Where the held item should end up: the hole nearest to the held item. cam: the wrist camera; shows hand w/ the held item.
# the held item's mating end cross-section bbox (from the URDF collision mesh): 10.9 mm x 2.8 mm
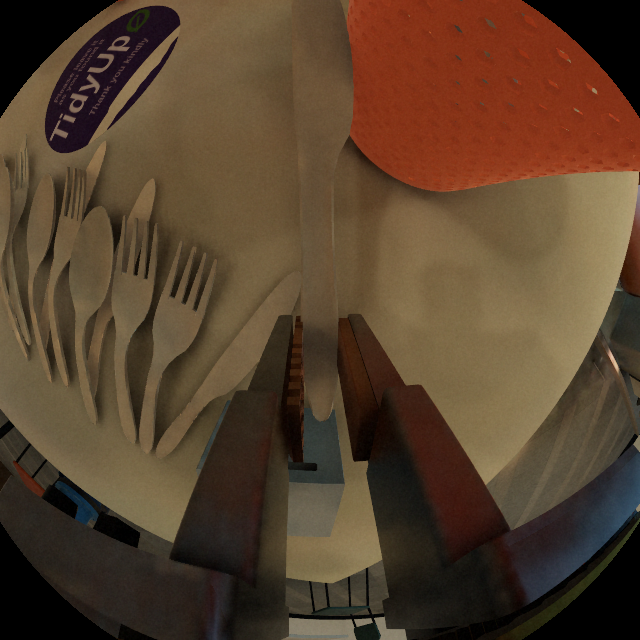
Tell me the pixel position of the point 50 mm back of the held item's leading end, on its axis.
(318, 277)
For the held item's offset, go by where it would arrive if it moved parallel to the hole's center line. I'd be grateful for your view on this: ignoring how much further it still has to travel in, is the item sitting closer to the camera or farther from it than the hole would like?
farther
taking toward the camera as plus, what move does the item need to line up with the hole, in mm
+3.1 mm
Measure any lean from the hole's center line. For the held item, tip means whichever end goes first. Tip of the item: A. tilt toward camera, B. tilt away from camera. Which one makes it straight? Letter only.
A
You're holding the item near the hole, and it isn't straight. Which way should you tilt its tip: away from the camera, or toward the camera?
toward
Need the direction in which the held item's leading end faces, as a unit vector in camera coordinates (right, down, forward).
[0.02, 0.92, 0.40]
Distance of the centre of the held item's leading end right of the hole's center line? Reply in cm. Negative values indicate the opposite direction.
0.58
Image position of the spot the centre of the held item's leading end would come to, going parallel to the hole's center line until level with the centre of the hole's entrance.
(316, 462)
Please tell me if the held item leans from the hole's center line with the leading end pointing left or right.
Right
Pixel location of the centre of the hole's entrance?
(301, 466)
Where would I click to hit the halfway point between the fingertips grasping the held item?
(320, 339)
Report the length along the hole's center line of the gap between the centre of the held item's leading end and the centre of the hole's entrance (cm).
2.32 cm
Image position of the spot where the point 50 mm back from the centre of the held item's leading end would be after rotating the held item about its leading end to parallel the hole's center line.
(338, 274)
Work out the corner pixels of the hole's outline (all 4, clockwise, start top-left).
(285, 461), (317, 463), (317, 471), (285, 469)
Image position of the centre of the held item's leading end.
(322, 419)
